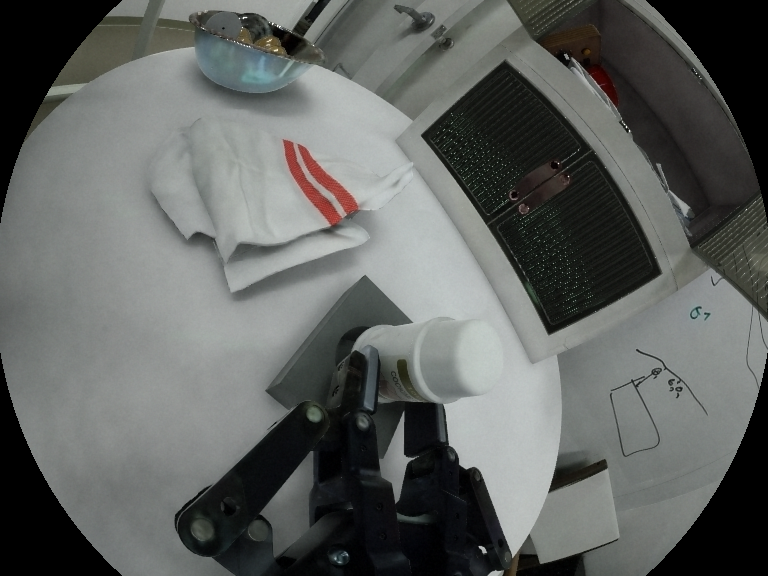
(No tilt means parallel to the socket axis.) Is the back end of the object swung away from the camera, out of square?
No

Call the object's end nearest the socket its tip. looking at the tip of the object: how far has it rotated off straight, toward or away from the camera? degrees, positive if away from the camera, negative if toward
+11°

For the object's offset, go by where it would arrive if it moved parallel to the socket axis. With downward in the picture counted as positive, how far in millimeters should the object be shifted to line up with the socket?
-2.6 mm

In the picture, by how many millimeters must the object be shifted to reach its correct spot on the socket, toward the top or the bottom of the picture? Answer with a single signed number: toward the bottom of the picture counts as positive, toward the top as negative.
-2.6 mm

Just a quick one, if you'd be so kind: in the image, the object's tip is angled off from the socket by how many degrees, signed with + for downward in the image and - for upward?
-10°

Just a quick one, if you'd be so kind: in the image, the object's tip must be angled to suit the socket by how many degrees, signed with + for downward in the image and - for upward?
+10°

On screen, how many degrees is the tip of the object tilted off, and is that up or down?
10°, up
